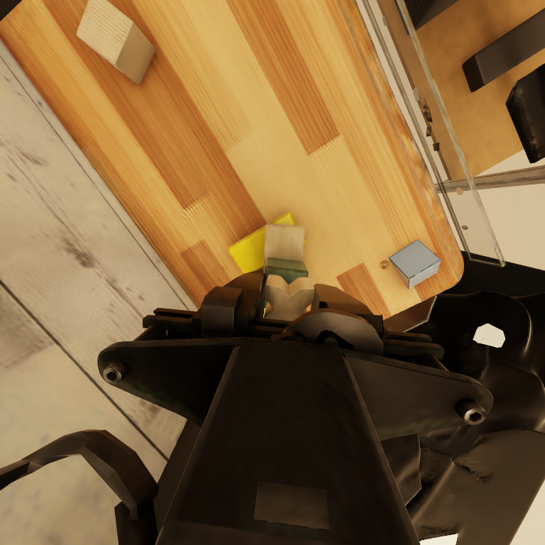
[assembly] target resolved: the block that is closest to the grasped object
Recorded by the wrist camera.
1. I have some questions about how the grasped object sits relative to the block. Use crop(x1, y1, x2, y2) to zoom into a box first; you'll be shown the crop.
crop(230, 240, 350, 360)
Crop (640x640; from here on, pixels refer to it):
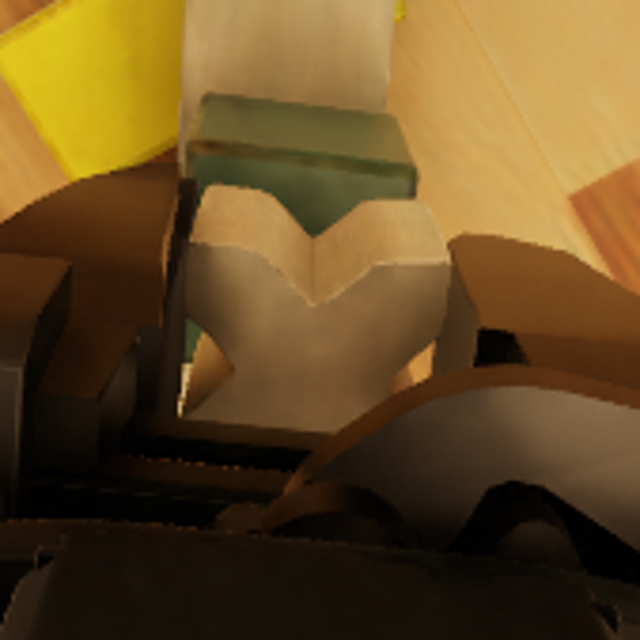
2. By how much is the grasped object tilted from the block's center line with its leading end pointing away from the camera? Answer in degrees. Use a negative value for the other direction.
4
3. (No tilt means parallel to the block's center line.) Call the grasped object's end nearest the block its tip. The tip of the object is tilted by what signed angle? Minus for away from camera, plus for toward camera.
-4°
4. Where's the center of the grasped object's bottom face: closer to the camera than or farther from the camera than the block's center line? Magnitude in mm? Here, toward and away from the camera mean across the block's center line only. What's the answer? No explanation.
closer, 2.2 mm
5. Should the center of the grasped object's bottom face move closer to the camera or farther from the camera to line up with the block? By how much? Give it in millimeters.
farther, 2.2 mm
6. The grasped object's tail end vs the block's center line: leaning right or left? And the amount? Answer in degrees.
0 deg
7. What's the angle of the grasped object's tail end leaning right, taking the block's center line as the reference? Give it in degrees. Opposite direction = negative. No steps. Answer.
0
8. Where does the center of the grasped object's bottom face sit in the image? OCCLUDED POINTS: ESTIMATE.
(306, 297)
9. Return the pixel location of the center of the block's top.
(287, 269)
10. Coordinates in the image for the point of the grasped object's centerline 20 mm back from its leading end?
(307, 361)
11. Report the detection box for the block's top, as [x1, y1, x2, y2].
[159, 138, 423, 393]
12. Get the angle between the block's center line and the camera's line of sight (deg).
20 deg
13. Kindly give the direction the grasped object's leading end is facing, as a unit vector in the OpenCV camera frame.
[0.06, -0.21, 0.98]
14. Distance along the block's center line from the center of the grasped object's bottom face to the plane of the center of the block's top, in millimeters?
15.3 mm
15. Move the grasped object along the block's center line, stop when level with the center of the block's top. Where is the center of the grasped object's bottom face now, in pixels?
(305, 252)
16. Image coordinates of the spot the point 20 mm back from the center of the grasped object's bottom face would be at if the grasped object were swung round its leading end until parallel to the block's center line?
(308, 374)
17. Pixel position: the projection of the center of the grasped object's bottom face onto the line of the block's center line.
(286, 316)
